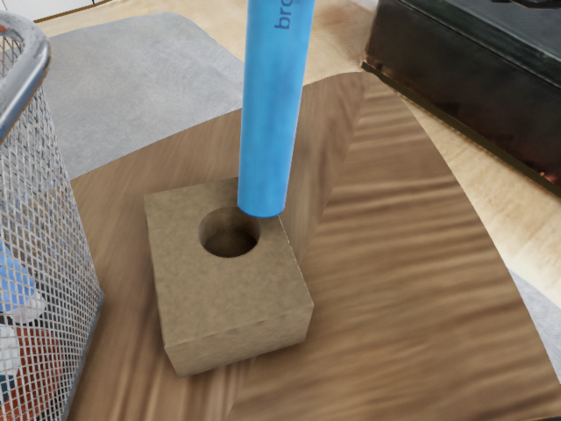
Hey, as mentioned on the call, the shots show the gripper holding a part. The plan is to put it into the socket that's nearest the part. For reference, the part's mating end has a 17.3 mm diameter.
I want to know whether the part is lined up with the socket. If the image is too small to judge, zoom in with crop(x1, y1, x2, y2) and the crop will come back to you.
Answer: crop(90, 0, 400, 310)
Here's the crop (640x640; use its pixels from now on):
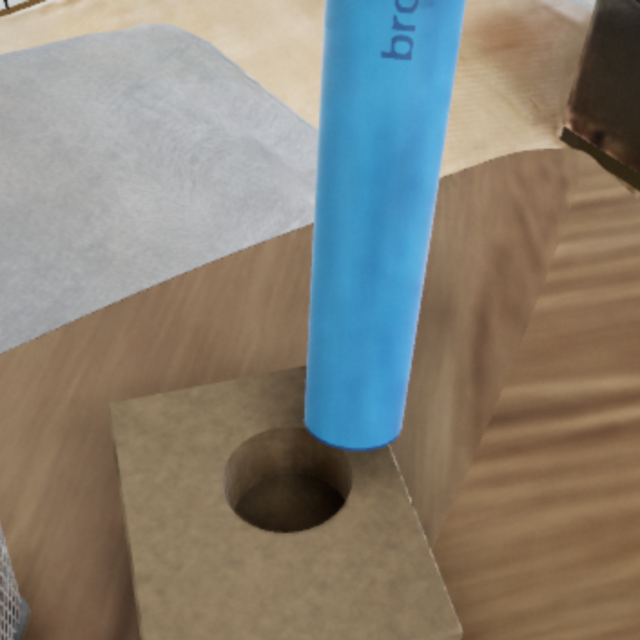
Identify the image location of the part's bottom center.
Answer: (353, 422)
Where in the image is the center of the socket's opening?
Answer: (287, 477)
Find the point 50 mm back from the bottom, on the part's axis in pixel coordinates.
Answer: (382, 130)
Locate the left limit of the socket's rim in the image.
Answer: (222, 479)
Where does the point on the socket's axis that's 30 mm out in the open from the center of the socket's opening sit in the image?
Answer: (279, 360)
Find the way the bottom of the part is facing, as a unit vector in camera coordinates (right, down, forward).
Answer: [-0.11, 0.82, 0.57]
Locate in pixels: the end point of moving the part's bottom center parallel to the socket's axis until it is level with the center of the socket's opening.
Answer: (352, 447)
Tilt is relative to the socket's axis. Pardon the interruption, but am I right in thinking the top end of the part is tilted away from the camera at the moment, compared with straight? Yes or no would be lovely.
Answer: Yes
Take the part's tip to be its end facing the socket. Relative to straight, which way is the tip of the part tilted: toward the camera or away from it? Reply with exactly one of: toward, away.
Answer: toward
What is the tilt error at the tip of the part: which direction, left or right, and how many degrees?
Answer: Left, 4.4°
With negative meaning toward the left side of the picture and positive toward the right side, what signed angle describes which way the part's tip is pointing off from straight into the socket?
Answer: -4.4°
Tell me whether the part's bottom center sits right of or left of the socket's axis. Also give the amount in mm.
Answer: right, 11.7 mm
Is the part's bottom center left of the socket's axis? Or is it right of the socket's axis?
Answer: right
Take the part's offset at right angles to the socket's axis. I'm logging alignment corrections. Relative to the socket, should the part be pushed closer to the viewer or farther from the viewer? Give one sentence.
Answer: It should be pushed closer to the viewer.
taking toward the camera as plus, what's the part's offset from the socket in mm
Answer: -6.2 mm
